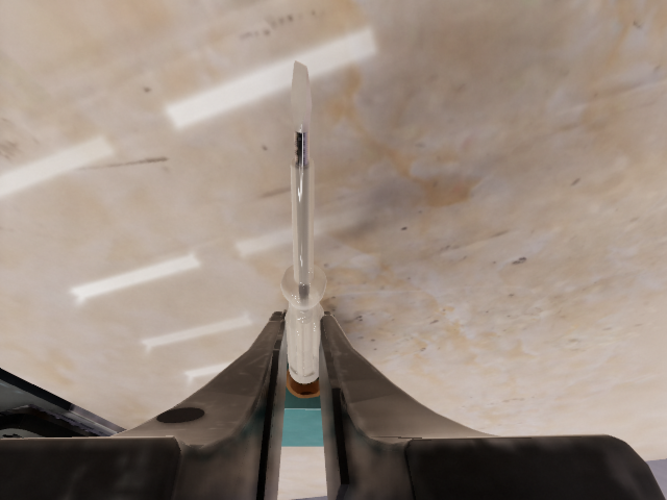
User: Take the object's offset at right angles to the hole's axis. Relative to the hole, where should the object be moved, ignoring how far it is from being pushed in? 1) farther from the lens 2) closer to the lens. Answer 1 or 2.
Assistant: 2
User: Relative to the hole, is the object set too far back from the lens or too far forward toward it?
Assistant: Too far back from the lens, 2 mm.
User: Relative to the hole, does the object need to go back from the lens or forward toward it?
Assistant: Forward toward the lens, 2 mm.
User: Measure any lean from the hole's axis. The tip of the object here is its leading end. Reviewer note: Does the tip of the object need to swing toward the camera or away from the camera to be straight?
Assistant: The tip needs to swing 5° toward the camera.
